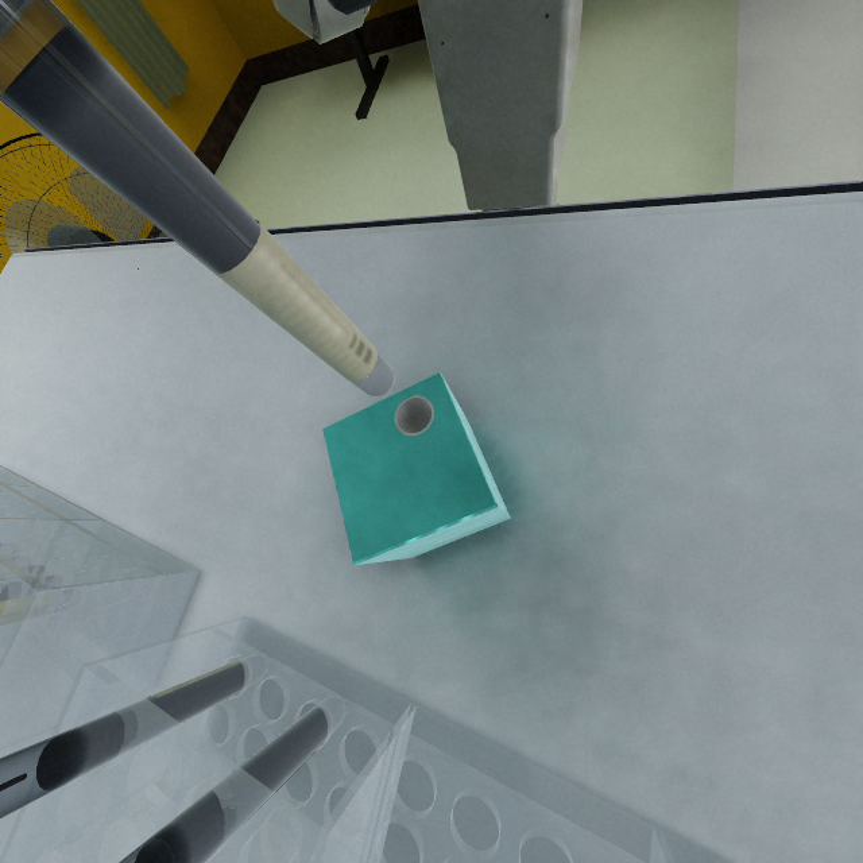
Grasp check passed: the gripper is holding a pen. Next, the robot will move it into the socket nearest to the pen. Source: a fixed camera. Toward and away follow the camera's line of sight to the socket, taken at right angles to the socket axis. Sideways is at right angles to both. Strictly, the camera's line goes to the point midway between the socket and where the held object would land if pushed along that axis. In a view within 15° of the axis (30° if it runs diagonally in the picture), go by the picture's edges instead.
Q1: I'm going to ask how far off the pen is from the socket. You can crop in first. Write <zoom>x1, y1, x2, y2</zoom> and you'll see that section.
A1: <zoom>290, 300, 500, 510</zoom>
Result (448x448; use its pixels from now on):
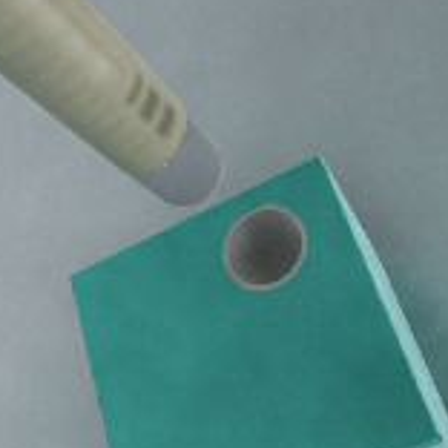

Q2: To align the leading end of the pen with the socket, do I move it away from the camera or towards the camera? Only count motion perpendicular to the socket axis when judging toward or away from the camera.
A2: Towards

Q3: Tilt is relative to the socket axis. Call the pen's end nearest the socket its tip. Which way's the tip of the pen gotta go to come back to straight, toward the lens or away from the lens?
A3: Away

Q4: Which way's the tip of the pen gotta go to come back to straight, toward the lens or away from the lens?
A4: Away
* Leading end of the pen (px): (195, 179)
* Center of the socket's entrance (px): (263, 246)
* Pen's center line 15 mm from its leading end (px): (124, 112)
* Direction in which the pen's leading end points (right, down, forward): [0.36, 0.33, 0.87]
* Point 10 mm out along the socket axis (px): (235, 218)
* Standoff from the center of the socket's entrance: 11.9 mm
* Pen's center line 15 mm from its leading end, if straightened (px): (133, 115)
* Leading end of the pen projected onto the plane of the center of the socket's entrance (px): (232, 216)
